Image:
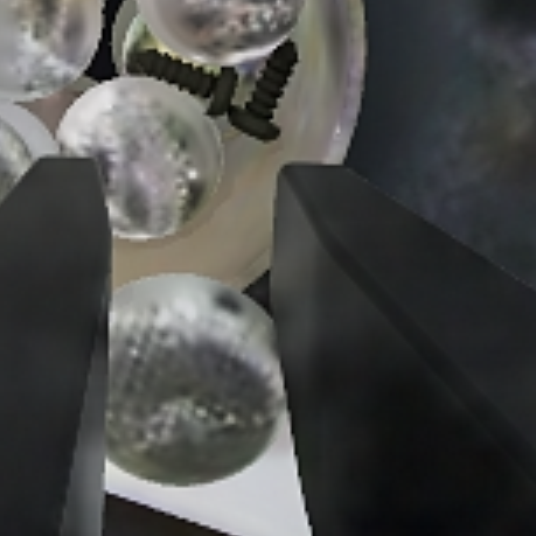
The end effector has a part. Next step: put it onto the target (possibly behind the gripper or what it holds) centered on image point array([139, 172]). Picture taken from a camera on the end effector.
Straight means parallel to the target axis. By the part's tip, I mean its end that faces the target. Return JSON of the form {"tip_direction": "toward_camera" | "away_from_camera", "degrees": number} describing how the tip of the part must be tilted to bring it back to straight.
{"tip_direction": "away_from_camera", "degrees": 4.7}

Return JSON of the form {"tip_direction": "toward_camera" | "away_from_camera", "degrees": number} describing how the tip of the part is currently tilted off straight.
{"tip_direction": "toward_camera", "degrees": 4.7}
